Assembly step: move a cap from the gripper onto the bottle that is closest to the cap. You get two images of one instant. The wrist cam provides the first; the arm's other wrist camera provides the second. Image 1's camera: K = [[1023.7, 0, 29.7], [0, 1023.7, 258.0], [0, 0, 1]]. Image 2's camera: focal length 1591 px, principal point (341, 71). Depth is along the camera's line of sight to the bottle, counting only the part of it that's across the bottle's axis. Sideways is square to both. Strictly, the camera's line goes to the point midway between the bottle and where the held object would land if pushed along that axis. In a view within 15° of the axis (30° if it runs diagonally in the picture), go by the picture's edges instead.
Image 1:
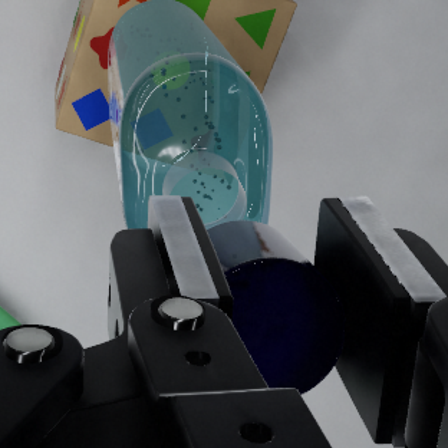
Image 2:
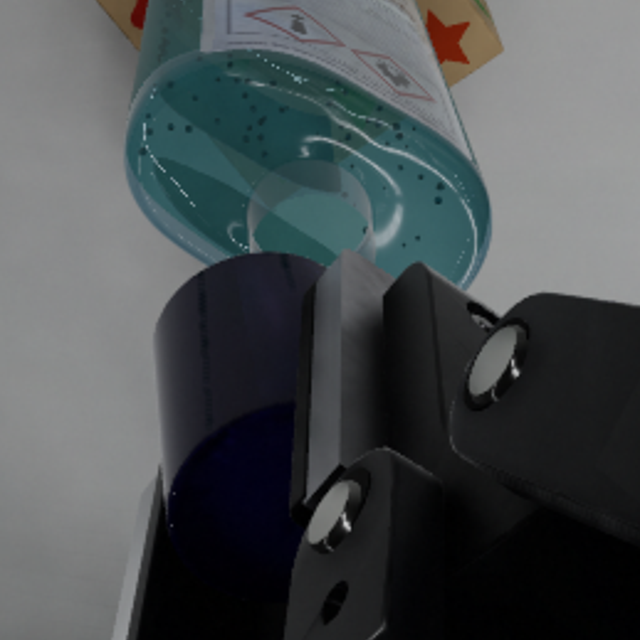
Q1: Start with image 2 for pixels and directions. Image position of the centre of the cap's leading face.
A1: (259, 341)

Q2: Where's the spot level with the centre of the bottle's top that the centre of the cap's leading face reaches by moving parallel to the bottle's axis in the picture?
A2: (254, 209)

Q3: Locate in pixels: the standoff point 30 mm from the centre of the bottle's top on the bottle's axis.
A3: (320, 339)

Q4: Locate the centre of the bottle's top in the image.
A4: (307, 217)

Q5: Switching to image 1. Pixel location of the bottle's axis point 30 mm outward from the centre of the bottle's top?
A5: (223, 245)

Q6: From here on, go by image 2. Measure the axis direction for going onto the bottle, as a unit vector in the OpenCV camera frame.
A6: [-0.07, -0.35, 0.94]

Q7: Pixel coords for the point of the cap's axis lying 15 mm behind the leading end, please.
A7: (278, 430)

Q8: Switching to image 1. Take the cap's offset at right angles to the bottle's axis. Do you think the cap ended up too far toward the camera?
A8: No

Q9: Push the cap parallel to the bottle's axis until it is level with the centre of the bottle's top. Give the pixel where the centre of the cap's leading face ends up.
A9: (214, 217)

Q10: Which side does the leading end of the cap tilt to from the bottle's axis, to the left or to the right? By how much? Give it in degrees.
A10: 3° left

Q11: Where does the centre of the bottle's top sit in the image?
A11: (202, 189)

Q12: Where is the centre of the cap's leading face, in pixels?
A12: (239, 282)

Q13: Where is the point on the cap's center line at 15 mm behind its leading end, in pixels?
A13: (254, 309)

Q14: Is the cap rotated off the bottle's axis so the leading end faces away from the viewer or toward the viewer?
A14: Away
